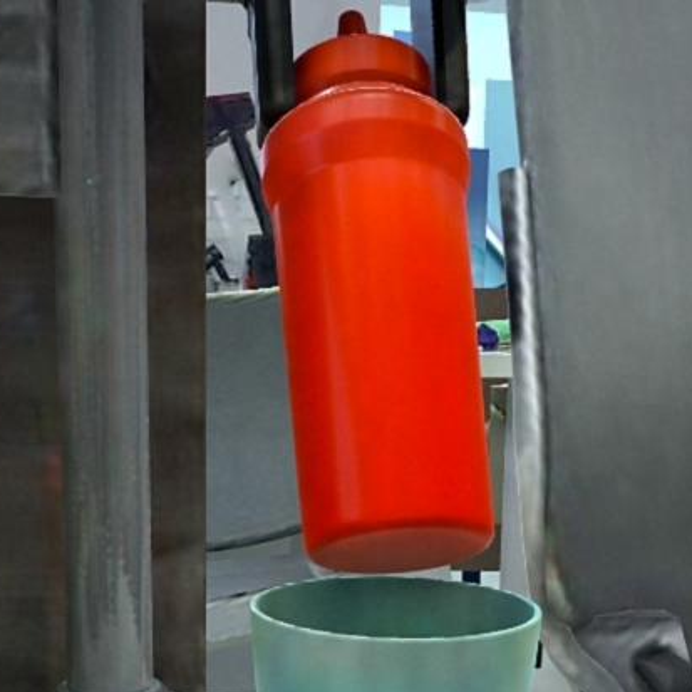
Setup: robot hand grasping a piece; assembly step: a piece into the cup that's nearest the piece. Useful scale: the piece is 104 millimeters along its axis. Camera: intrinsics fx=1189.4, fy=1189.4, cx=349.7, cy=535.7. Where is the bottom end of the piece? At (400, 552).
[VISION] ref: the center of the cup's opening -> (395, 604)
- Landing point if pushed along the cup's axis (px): (398, 606)

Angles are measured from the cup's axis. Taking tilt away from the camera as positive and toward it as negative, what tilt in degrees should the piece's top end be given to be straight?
-25.1°

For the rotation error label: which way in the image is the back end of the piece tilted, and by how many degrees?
Left, 6.5°

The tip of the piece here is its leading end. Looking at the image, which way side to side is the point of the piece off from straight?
Right
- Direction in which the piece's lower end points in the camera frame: [0.08, 0.96, -0.28]
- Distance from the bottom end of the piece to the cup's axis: 2 mm
